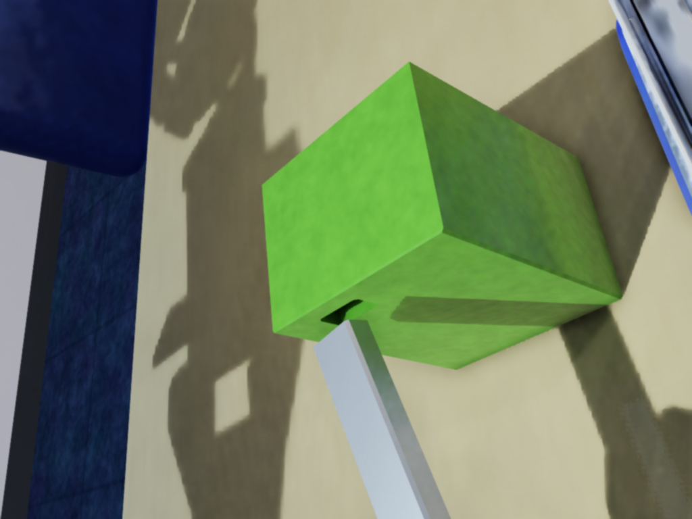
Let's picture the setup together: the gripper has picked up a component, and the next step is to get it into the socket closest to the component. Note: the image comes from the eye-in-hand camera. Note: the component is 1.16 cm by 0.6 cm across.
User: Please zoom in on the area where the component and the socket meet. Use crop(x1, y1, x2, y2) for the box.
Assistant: crop(80, 139, 460, 519)
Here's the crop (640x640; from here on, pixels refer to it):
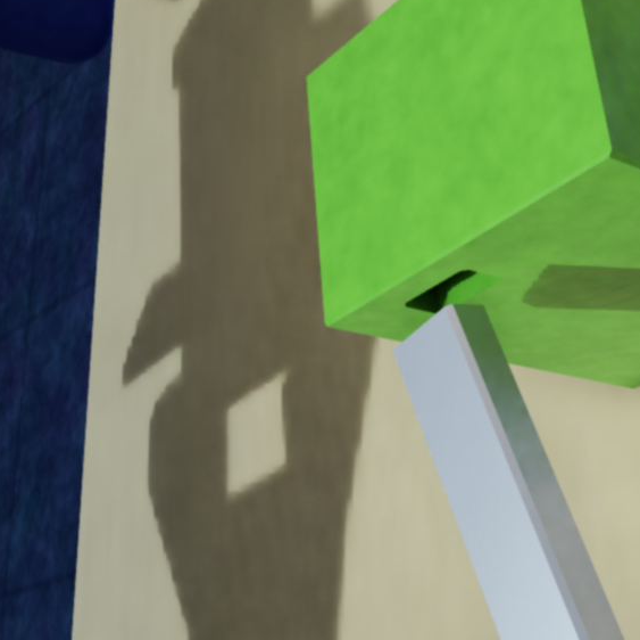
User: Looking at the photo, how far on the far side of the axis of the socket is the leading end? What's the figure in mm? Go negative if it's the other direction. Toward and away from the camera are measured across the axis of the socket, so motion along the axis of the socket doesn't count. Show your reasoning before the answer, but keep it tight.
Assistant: Leading end at (435, 329), socket at (452, 292)
Gap along the axis ≈ 6.6 mm
Pushed straight in, it lands at (429, 279)
Its miss has a component of 15.7 px towards the camera
Scale that way ≈ 3.23 px/mm
Offset = 15.7 / 3.23 = 4.9 mm
=> -4.9
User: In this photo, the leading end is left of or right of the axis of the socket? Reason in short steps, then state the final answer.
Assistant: Leading end at (435, 329), socket at (452, 292)
Gap along the axis ≈ 6.6 mm
Pushed straight in, it lands at (429, 279)
Its miss has a component of 20.3 px left
Scale that way ≈ 8.03 px/mm
Offset = 20.3 / 8.03 = 2.5 mm
=> Left
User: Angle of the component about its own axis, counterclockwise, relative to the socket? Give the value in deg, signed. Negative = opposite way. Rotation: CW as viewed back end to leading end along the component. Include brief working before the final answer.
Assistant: Across its leading end, its midline runs from (407, 353) to (466, 304)
Matched to the socket, that would run from (407, 353) to (465, 304)
So it's rolled about 1° clockwise
=> -1
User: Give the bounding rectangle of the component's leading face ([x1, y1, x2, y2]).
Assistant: [389, 303, 483, 353]
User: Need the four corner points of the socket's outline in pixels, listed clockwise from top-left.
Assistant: (400, 305), (464, 268), (504, 279), (440, 314)
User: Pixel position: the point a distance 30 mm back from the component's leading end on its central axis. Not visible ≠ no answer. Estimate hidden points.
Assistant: (530, 568)
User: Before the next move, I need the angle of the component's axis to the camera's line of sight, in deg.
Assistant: 68°
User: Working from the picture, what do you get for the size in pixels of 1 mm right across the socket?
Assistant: 7.9
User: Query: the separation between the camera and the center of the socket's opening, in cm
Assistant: 15.5 cm
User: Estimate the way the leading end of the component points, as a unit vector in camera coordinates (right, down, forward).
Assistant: [-0.35, -0.82, 0.45]
